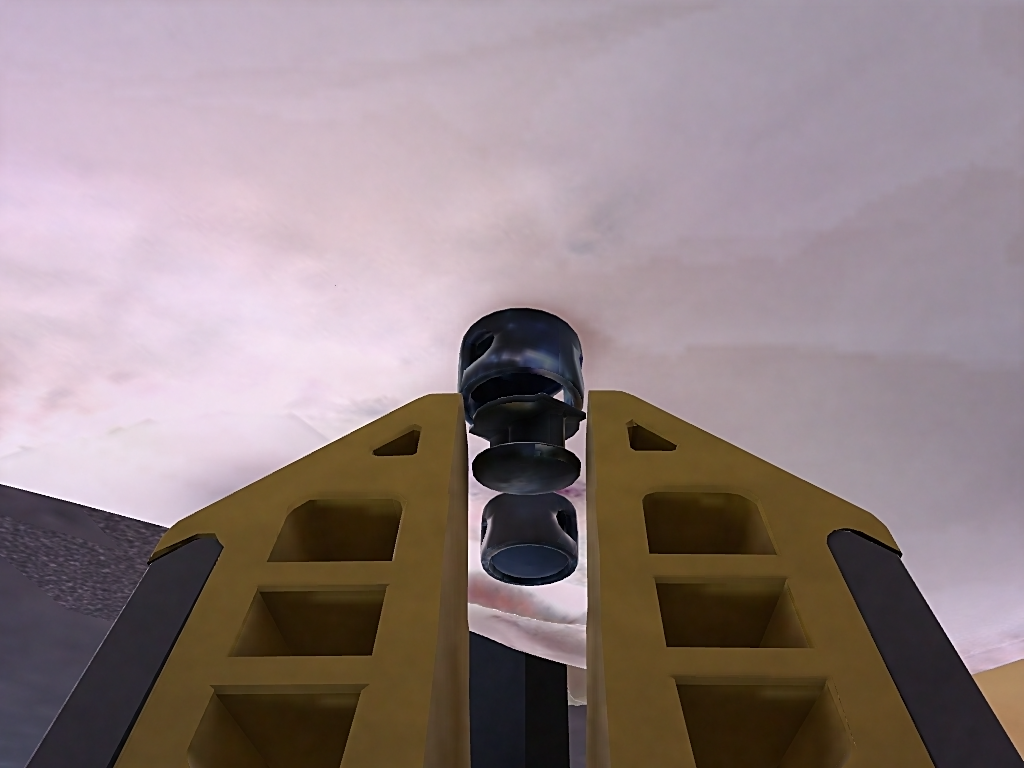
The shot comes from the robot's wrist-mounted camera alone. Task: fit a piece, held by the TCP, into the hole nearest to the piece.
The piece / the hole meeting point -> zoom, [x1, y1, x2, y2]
[410, 260, 640, 490]
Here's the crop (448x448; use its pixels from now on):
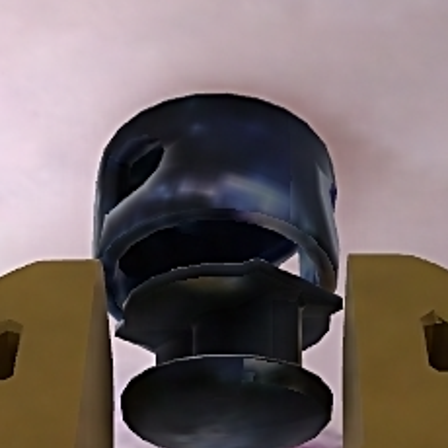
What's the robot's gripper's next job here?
Tilt the piece's rear end 10.6° toward the camera, pivoting on its leading end. Move the piece 1 mm left and 2 mm away from the camera. Then guide it straight in.
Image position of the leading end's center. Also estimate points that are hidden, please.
(226, 308)
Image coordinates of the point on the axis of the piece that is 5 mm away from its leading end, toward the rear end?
(226, 381)
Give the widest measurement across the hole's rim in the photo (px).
202 px
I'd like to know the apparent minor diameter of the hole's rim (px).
123 px
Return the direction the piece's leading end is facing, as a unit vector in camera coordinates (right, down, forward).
[0.01, -0.88, 0.47]
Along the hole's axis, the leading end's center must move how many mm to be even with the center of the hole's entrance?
3 mm
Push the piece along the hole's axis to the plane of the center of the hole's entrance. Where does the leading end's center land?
(226, 265)
